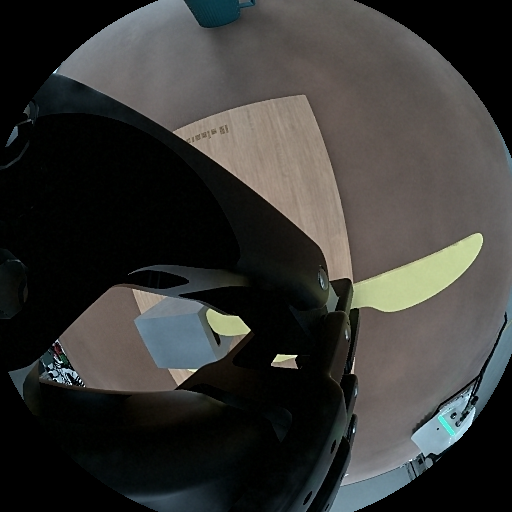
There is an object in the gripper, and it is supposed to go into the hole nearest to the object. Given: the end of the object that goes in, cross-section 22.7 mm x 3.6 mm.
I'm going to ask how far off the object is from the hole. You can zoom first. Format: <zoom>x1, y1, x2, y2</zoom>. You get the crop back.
<zoom>170, 270, 270, 370</zoom>
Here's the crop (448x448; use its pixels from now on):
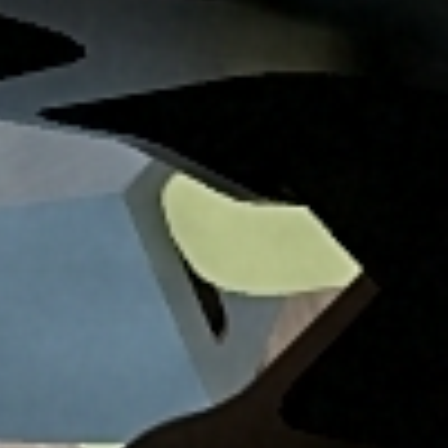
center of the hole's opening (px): x=195, y=264
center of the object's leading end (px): x=177, y=236
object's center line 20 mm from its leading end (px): x=284, y=221
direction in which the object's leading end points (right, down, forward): [-0.87, 0.29, 0.40]
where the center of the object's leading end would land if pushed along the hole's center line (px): x=167, y=237
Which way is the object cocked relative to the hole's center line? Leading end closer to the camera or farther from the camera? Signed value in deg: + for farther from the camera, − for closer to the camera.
16
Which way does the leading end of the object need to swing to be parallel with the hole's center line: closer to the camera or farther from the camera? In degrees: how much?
closer, 16°
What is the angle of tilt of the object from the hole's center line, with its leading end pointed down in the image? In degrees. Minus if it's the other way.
-1
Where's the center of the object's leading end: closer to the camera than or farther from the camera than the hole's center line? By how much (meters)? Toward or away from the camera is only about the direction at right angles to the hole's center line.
closer, 0.0083 m
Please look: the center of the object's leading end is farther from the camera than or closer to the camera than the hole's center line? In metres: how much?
closer, 0.0083 m
